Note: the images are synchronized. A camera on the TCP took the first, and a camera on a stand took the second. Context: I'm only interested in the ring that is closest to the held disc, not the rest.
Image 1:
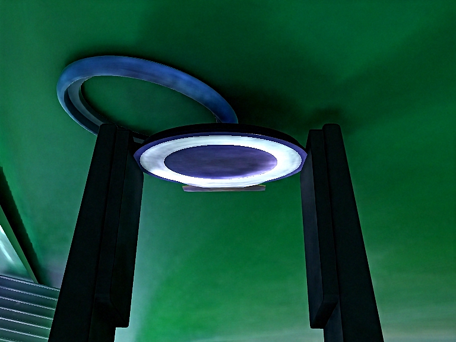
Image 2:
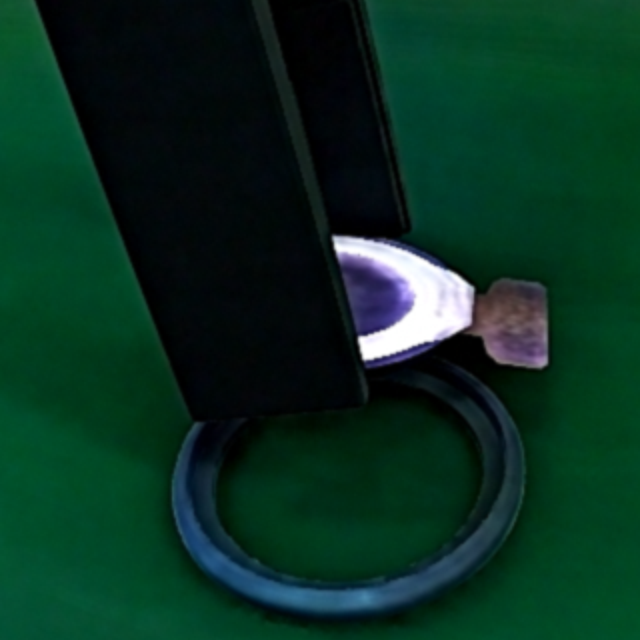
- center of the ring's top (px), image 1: (145, 122)
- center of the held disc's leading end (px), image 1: (221, 161)
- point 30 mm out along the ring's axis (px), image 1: (116, 226)
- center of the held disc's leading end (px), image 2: (365, 312)
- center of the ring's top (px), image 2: (345, 457)
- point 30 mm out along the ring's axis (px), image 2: (319, 288)
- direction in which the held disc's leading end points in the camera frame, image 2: [0.02, 0.89, 0.45]
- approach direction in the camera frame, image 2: [0.15, 0.79, 0.59]
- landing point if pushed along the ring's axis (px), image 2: (369, 349)
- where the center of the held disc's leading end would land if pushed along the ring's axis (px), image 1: (227, 136)

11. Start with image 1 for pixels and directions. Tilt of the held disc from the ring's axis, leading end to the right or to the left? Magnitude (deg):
left, 12°

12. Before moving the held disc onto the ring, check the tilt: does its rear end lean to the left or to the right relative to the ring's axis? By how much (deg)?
right, 12°

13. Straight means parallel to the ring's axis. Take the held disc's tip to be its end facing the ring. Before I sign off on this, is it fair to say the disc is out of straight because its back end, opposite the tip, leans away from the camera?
Yes

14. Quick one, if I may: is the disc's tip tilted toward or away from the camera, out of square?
Toward

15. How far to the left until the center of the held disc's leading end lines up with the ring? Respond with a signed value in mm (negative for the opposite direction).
22

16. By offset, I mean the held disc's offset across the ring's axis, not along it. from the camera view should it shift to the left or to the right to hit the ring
to the left
